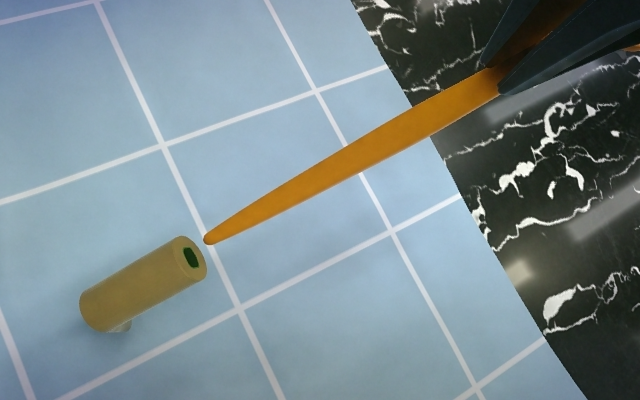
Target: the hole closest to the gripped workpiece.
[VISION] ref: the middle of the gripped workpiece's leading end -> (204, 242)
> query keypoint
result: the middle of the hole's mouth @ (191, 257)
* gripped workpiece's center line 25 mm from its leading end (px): (269, 205)
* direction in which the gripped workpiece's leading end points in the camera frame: [-0.87, 0.47, 0.16]
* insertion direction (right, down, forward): [-0.86, 0.48, 0.17]
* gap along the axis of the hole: 5.3 mm
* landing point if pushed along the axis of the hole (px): (191, 249)
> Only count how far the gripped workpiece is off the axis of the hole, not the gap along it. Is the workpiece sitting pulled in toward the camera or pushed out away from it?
Pushed out away from the camera, 2.6 mm.
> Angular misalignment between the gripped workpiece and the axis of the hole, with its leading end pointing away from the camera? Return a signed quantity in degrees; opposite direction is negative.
-1
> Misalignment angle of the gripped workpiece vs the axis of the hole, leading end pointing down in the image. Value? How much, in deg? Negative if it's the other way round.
-1
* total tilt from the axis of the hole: 1°
